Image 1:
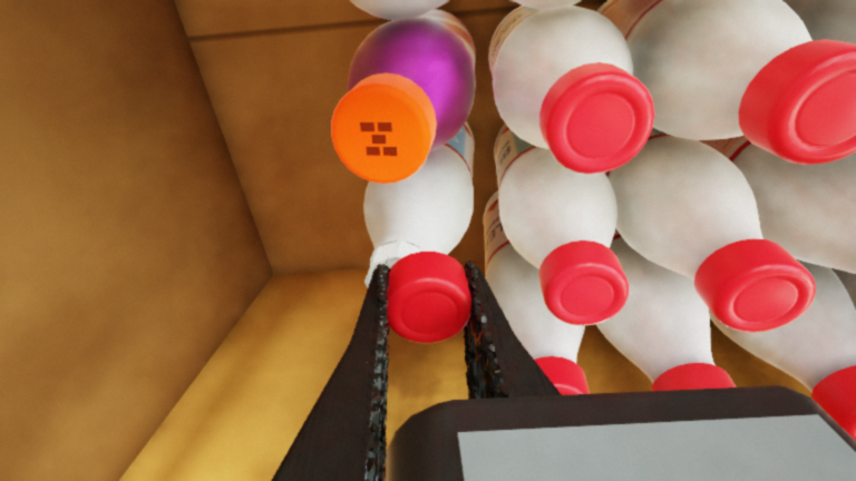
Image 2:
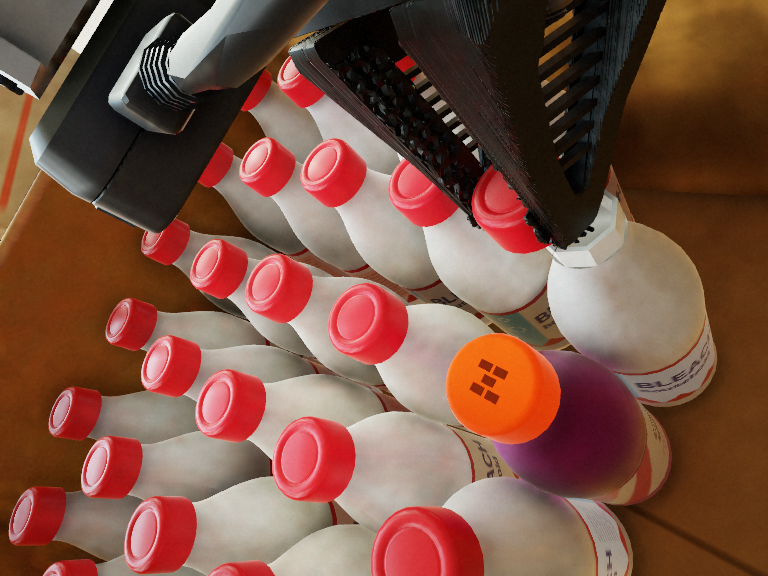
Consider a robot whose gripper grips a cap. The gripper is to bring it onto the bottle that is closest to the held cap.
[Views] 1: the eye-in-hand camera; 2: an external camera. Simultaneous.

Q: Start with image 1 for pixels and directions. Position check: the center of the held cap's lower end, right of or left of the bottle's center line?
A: Right
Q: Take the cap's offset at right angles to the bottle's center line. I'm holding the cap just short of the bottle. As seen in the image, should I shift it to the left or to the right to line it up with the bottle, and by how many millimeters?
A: To the left, 10.3 mm
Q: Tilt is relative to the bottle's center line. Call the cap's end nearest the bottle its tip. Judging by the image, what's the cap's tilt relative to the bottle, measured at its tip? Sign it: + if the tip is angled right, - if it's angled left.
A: -10°
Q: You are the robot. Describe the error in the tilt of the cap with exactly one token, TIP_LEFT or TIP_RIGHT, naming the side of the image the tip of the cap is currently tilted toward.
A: TIP_LEFT
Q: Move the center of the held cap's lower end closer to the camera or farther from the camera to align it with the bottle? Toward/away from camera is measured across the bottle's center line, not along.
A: Farther
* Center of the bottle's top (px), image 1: (396, 284)
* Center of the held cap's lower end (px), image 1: (426, 285)
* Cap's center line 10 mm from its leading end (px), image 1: (428, 305)
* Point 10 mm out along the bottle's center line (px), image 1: (392, 302)
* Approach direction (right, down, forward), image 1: [0.10, -0.52, 0.85]
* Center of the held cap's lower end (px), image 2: (534, 211)
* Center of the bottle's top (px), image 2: (575, 217)
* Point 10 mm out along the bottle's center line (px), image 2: (565, 200)
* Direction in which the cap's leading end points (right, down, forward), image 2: [0.66, 0.43, 0.61]
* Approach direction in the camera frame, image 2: [0.57, 0.37, 0.74]
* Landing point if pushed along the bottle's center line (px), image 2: (538, 216)
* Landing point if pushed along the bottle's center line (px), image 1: (427, 280)
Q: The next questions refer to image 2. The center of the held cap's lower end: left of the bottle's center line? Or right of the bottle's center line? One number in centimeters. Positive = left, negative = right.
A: 0.86
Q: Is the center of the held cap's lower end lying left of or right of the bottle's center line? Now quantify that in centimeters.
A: 0.86 cm left
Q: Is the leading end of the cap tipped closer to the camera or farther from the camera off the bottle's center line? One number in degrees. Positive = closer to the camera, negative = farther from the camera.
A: 8
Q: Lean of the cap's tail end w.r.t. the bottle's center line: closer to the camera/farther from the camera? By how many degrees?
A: 8 degrees farther
